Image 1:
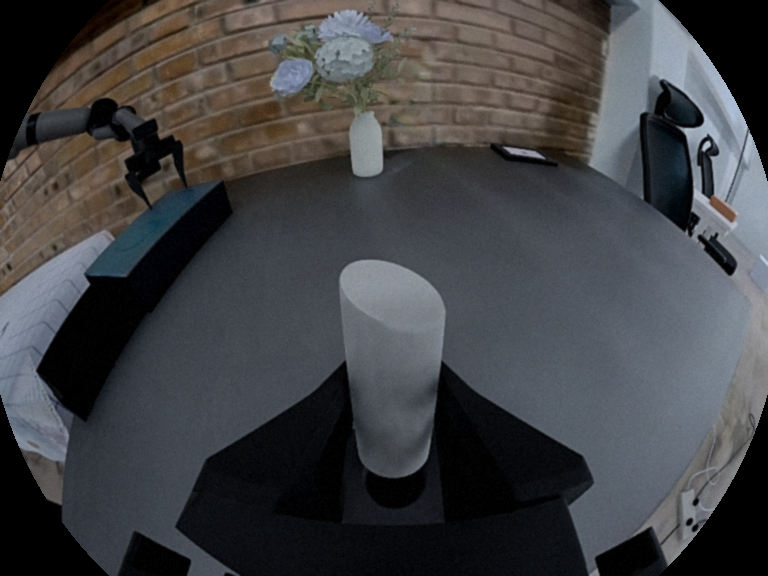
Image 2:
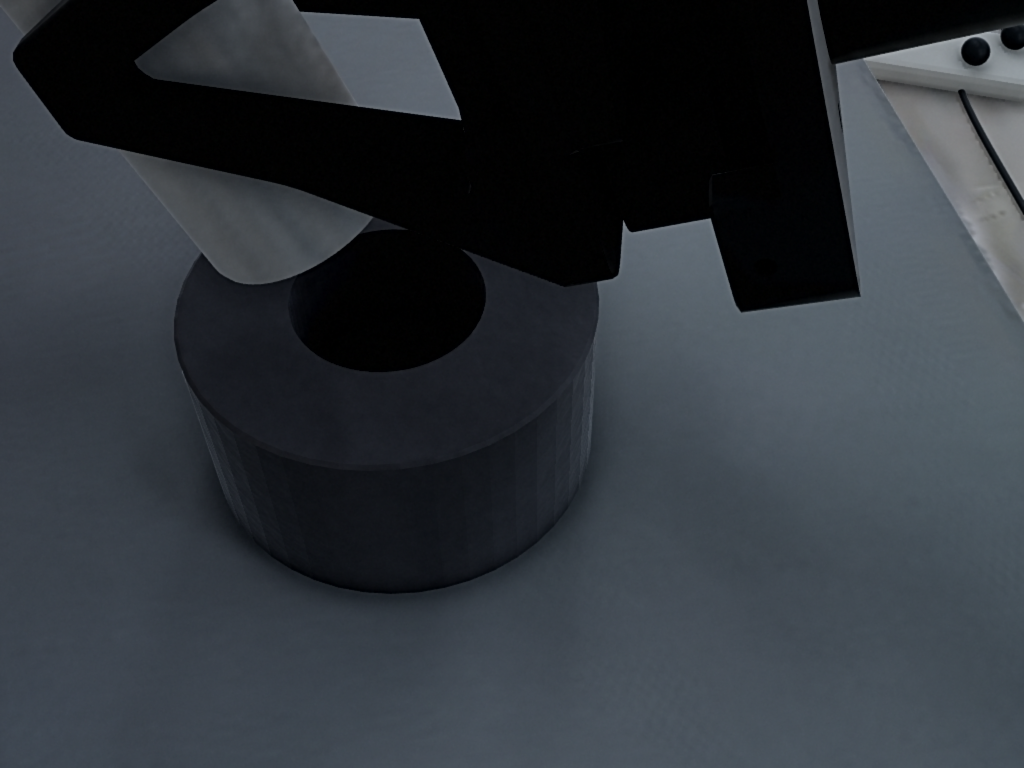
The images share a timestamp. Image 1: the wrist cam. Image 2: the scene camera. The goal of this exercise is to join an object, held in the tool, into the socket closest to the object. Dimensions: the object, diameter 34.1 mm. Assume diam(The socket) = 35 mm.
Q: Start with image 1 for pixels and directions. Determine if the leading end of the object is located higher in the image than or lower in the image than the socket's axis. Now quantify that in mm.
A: Higher, 12.2 mm
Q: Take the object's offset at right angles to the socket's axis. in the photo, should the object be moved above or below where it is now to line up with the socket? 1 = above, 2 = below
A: 2
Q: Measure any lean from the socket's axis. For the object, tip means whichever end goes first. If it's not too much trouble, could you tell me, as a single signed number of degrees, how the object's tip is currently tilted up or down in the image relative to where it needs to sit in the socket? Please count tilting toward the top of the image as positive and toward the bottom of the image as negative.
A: -23°
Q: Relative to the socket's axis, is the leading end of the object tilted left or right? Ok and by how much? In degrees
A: Left, 1°
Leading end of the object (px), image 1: (393, 450)
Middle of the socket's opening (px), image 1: (394, 477)
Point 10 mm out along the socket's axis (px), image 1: (394, 475)
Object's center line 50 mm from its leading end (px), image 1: (393, 373)
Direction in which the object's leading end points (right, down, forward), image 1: [0.02, 0.93, 0.36]
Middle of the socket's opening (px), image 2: (387, 296)
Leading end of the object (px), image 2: (303, 212)
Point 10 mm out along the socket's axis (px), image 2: (381, 256)
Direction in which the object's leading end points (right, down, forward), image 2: [0.40, 0.63, 0.67]
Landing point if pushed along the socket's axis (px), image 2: (319, 293)
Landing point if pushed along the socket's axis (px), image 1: (393, 457)
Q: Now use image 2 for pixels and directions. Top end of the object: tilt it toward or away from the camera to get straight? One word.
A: toward
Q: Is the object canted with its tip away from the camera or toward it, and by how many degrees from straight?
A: Tip toward the camera, 8°
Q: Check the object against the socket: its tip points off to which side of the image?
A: Right
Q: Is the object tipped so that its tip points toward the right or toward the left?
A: Its tip points toward the right.
